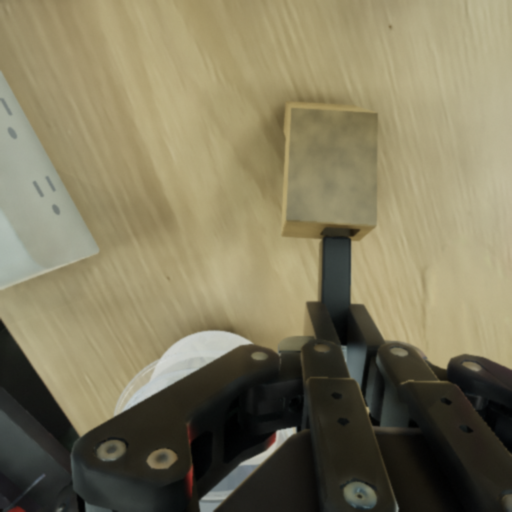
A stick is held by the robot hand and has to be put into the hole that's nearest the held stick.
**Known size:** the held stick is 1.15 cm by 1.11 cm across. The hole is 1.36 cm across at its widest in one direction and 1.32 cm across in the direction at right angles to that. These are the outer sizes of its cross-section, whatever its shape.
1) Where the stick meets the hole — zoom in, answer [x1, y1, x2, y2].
[260, 200, 420, 360]
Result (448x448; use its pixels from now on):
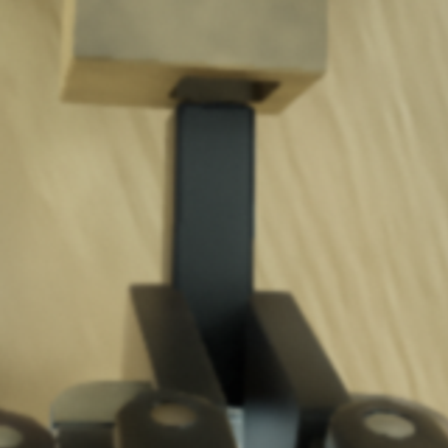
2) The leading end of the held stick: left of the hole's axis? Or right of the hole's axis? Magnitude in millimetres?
2 mm left
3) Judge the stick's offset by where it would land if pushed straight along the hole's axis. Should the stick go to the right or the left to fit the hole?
It should go to the right.
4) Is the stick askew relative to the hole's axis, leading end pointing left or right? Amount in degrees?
0.5° left
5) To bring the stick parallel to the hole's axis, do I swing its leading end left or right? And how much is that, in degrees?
0.5° right
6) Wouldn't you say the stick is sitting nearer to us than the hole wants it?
No
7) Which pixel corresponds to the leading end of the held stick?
(209, 109)
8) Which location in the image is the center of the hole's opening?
(222, 90)
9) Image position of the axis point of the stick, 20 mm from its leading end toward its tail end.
(207, 248)
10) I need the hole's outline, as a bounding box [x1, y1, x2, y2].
[166, 75, 284, 103]
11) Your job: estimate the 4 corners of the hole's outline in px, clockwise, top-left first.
(181, 75), (284, 81), (261, 103), (166, 97)
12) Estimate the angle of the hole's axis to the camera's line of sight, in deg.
76.3
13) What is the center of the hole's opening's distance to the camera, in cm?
17.1 cm
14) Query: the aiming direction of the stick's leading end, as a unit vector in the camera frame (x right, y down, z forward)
[0.05, -0.98, 0.18]
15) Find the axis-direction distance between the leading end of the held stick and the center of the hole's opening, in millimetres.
1
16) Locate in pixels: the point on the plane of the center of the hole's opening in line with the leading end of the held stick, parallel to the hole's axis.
(210, 102)
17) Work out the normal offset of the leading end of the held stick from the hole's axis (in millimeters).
8
